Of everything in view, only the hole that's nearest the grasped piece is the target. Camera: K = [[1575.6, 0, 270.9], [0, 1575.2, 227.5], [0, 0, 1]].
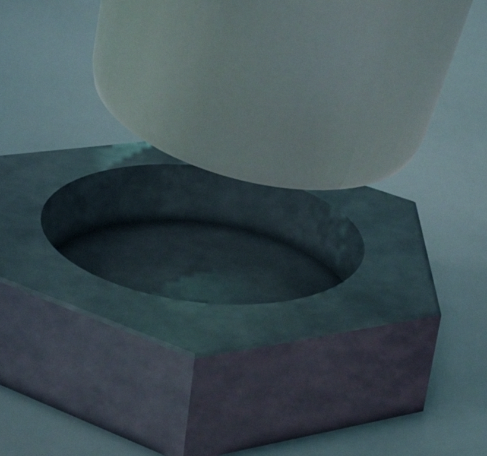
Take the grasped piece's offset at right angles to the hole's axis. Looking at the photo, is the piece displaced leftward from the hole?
No
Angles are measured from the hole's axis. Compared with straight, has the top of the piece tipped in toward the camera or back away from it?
It has tipped 6 degrees in toward the camera.
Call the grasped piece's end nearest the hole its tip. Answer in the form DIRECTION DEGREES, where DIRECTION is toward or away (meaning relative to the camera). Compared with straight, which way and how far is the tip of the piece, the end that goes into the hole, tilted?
away 6
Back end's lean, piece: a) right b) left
a
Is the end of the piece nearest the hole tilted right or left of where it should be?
left
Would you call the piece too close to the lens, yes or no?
Yes
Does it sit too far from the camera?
No.
